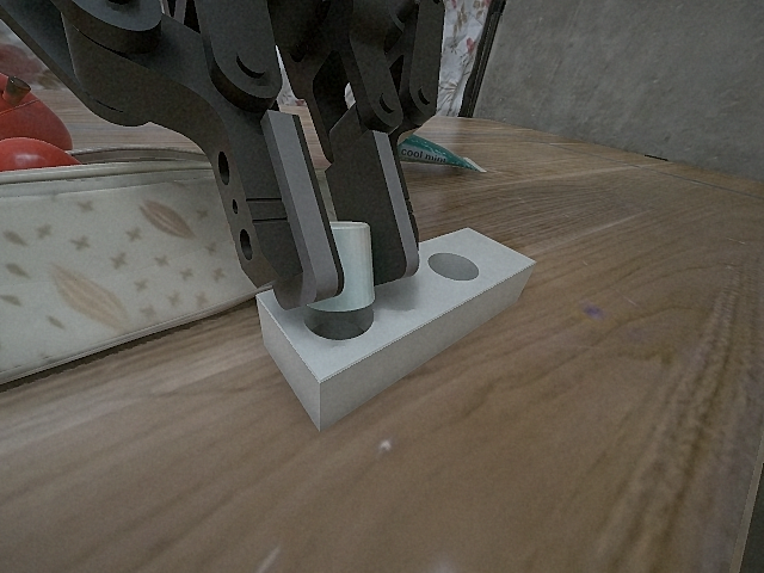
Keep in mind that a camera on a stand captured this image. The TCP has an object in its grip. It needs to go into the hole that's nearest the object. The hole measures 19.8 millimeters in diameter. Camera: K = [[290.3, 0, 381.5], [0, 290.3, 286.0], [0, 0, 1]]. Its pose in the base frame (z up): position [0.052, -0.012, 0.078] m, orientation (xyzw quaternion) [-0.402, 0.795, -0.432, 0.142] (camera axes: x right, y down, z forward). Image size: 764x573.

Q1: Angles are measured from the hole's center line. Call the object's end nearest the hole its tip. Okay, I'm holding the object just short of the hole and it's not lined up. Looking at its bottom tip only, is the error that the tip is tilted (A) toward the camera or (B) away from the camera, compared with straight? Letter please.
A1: A
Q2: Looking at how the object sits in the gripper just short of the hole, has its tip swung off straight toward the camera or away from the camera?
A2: Its tip has swung 20° toward the camera.
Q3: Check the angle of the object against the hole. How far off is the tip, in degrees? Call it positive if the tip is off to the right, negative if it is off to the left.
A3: +4°
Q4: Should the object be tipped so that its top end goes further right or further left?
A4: right
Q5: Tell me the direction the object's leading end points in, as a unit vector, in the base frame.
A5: [-0.32, 0.13, -0.94]
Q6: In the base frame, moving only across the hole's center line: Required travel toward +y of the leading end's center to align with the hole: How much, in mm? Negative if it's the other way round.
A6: 0.1
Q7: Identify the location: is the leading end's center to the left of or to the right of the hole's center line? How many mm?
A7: 0.1 mm right
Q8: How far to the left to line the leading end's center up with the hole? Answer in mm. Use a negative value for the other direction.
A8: 0.1
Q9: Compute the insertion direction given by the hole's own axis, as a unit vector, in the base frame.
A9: [0.00, 0.00, -1.00]
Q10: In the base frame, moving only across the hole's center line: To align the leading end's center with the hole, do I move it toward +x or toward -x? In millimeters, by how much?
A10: 0.0 mm
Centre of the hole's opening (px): (339, 314)
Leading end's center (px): (340, 298)
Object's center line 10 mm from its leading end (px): (339, 262)
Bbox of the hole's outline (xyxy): [303, 292, 373, 340]
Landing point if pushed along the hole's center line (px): (339, 314)
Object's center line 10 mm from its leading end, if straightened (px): (341, 268)
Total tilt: 20°
